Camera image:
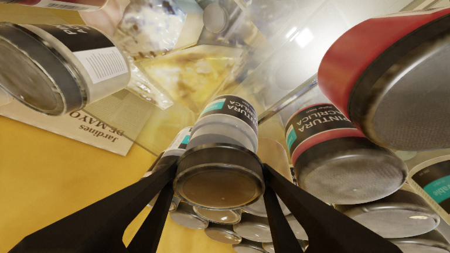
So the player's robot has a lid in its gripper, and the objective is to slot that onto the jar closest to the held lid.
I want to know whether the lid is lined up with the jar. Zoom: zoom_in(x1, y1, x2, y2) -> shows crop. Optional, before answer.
zoom_in(150, 90, 300, 240)
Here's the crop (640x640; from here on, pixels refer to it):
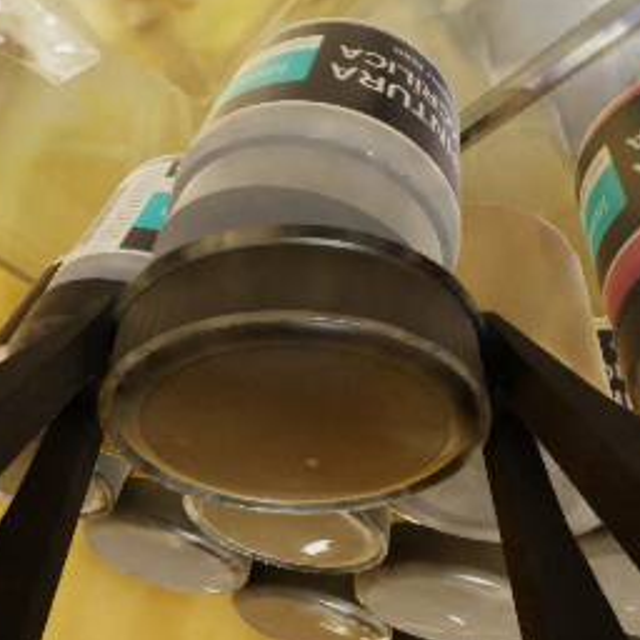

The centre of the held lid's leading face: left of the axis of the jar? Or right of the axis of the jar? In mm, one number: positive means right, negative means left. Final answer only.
4

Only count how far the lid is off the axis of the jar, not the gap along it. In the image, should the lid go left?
Yes
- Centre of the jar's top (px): [291, 300]
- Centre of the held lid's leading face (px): [298, 355]
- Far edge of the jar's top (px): [271, 378]
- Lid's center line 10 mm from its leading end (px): [296, 405]
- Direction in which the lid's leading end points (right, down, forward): [0.01, -0.61, 0.79]
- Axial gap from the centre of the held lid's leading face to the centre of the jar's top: 12 mm
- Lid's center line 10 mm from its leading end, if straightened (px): [286, 403]
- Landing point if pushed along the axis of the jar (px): [310, 308]
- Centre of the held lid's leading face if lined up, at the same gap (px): [277, 347]
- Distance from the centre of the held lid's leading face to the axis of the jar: 4 mm
